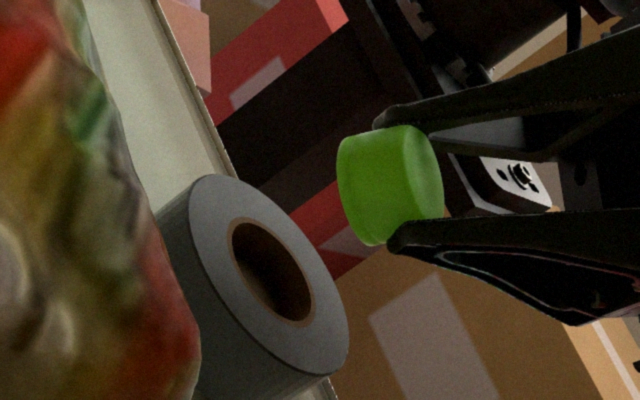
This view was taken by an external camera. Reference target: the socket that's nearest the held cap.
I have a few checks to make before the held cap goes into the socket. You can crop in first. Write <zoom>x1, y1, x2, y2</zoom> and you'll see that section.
<zoom>150, 70, 480, 400</zoom>
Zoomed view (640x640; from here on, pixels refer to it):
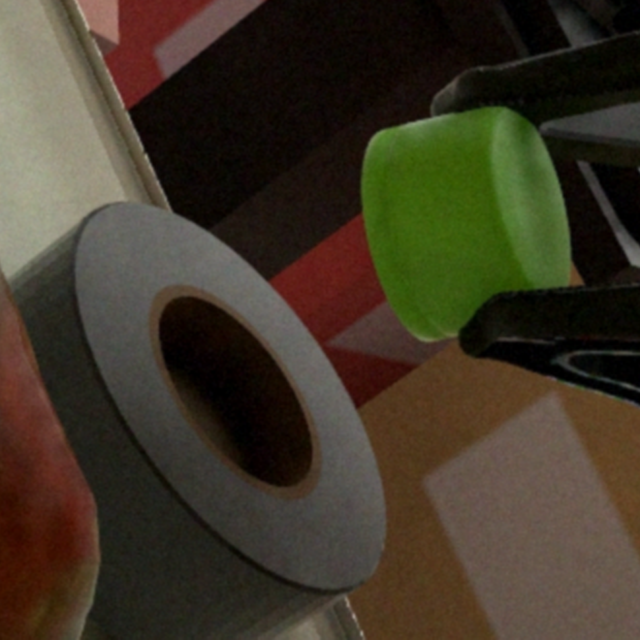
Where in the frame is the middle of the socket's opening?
[237, 390]
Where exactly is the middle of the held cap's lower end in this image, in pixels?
[405, 236]
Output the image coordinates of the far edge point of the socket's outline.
[275, 361]
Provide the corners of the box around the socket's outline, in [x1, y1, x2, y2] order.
[159, 296, 312, 487]
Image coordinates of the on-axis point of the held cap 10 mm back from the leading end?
[472, 220]
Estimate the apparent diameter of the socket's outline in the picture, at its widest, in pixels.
224
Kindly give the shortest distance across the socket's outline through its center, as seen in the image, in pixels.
100
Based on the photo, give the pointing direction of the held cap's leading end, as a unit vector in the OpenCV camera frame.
[-0.89, 0.21, 0.40]
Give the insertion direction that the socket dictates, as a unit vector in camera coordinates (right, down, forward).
[-0.74, 0.55, 0.39]
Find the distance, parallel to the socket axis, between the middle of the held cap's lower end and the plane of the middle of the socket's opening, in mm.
36.0 mm
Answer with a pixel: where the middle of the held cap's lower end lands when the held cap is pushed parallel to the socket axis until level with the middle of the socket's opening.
[214, 374]
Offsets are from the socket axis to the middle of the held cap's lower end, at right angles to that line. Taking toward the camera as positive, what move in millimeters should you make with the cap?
-2.9 mm
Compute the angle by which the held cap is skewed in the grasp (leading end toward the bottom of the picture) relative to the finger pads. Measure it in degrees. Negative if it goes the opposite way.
0
